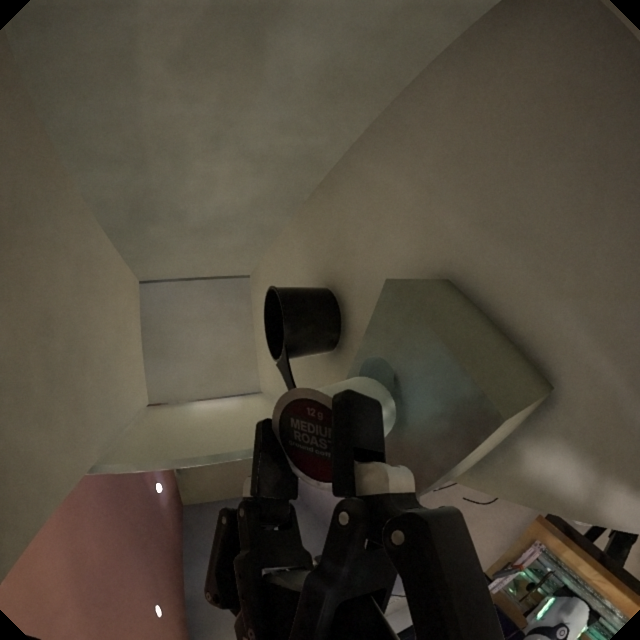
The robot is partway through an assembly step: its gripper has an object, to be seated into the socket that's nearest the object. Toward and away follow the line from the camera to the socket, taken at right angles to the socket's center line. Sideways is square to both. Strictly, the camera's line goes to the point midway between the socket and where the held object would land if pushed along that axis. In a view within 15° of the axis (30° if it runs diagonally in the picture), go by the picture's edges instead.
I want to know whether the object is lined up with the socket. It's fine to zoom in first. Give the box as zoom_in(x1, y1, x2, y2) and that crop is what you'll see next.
zoom_in(210, 310, 430, 530)
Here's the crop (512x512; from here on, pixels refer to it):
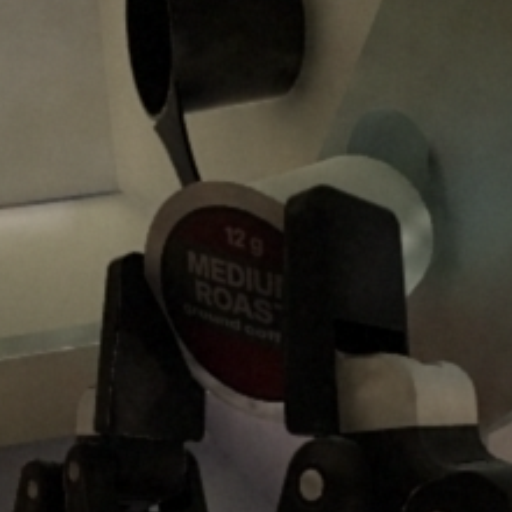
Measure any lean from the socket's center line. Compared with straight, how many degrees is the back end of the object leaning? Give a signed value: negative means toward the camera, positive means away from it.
-26°
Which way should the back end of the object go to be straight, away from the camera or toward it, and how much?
Away from the camera, 26 degrees.
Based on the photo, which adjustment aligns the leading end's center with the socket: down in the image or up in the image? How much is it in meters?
Up, 0.0064 m
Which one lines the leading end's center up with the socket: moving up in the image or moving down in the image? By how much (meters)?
Up, 0.0064 m
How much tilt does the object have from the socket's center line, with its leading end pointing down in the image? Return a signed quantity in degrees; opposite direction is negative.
-11
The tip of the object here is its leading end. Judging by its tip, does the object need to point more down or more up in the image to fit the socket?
down
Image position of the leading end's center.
(363, 228)
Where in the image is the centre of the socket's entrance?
(390, 193)
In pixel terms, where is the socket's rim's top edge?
(370, 108)
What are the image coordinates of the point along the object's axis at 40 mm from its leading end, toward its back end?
(256, 297)
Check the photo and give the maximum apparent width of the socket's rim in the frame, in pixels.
173 px
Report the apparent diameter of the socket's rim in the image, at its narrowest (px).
97 px
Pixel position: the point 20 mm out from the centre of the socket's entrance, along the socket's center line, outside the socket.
(316, 210)
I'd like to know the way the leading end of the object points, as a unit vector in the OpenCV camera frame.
[0.61, -0.10, 0.79]
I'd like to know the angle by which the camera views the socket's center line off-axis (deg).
57°
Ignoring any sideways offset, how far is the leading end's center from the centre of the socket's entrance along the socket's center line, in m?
0.0088 m
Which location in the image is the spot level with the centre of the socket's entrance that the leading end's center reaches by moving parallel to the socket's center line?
(394, 219)
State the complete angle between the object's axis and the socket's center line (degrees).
28°
